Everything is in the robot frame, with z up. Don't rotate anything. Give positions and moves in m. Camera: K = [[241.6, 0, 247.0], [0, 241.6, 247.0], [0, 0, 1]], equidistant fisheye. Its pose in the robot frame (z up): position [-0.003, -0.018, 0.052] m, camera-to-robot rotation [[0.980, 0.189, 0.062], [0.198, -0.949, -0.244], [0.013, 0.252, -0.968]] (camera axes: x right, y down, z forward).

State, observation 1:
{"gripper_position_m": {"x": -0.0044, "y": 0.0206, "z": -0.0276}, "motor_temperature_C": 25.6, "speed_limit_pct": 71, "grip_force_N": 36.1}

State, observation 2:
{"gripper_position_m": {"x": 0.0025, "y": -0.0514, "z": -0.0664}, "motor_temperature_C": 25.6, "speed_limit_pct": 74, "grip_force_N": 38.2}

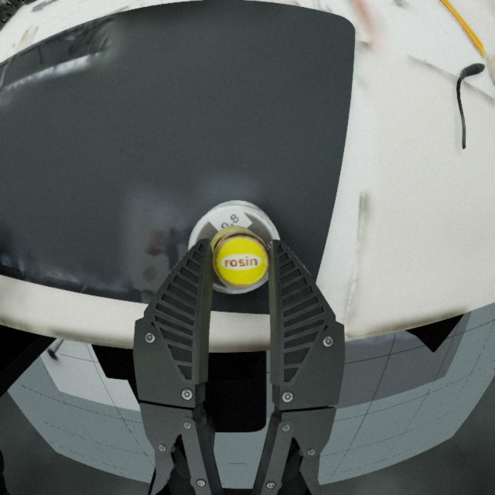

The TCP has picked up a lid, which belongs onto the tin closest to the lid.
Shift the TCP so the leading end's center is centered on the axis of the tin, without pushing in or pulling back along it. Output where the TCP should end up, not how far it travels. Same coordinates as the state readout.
{"x": -0.0015, "y": -0.0516, "z": -0.0664}

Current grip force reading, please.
38.2 N
